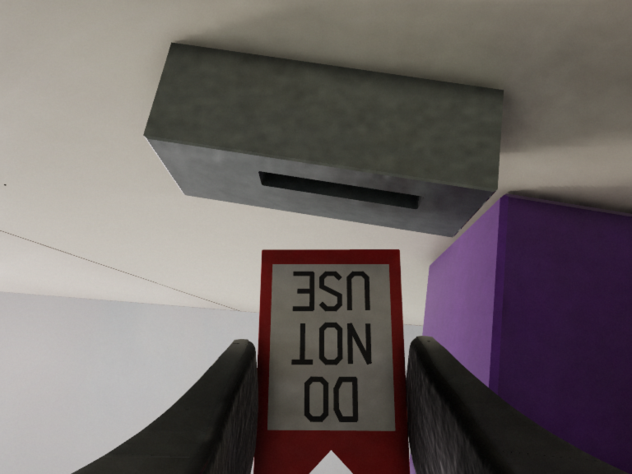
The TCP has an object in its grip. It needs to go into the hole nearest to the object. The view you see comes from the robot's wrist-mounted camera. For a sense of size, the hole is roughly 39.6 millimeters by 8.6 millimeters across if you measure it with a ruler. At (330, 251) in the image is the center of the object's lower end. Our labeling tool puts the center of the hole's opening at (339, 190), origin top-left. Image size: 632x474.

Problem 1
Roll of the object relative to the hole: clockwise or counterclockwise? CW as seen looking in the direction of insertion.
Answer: counterclockwise
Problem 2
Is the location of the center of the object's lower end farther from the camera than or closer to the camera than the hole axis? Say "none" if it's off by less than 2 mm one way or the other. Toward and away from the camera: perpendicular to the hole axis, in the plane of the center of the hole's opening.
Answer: farther
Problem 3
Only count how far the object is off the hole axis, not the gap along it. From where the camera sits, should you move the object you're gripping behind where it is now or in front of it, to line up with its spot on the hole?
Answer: In front
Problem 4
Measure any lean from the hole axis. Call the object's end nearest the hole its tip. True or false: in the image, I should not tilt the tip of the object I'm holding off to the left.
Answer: True
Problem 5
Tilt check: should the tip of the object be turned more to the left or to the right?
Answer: right
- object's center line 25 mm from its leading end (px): (330, 348)
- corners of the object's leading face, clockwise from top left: (261, 249), (400, 249), (397, 253), (263, 254)
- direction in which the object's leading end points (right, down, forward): [0.01, -0.96, 0.28]
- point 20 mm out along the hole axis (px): (326, 269)
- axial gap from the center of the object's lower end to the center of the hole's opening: 11.5 mm
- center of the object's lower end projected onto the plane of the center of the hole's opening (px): (337, 211)
